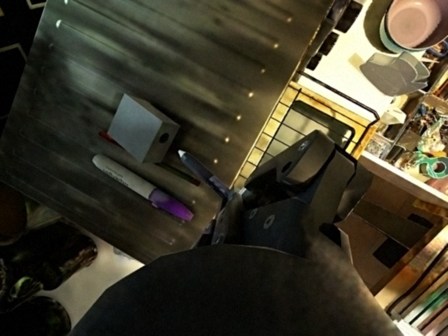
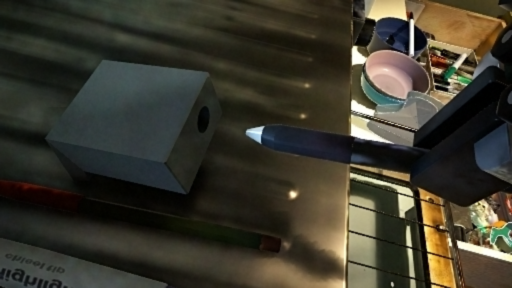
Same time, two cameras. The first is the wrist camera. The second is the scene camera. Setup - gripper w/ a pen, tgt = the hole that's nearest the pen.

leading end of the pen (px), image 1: (179, 150)
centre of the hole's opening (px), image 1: (164, 138)
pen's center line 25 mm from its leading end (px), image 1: (196, 166)
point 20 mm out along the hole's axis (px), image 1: (178, 149)
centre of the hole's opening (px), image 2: (203, 119)
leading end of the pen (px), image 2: (246, 132)
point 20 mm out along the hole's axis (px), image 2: (246, 126)
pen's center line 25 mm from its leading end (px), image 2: (304, 142)
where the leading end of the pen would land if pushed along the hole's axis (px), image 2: (203, 125)
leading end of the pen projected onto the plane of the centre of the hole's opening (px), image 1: (164, 139)
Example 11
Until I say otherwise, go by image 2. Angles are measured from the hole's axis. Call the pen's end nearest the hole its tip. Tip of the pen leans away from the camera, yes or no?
Yes
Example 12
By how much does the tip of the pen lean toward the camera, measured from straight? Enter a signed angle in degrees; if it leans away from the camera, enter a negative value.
-4°
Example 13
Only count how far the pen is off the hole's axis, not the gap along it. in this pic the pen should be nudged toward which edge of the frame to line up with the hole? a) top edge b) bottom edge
a
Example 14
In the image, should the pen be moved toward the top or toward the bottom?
Top
